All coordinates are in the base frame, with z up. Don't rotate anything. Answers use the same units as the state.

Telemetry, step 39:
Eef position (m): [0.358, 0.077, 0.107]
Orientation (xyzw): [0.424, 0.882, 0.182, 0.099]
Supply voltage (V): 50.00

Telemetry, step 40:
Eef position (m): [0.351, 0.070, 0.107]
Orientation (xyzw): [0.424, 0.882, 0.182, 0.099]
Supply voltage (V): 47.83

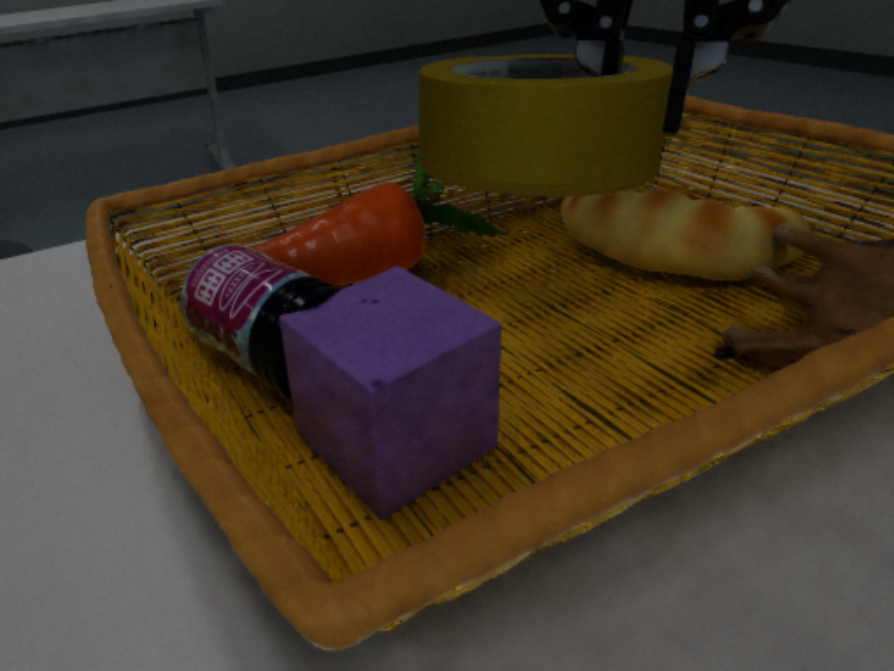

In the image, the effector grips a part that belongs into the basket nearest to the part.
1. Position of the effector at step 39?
[0.358, 0.077, 0.107]

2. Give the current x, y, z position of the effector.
[0.351, 0.070, 0.107]
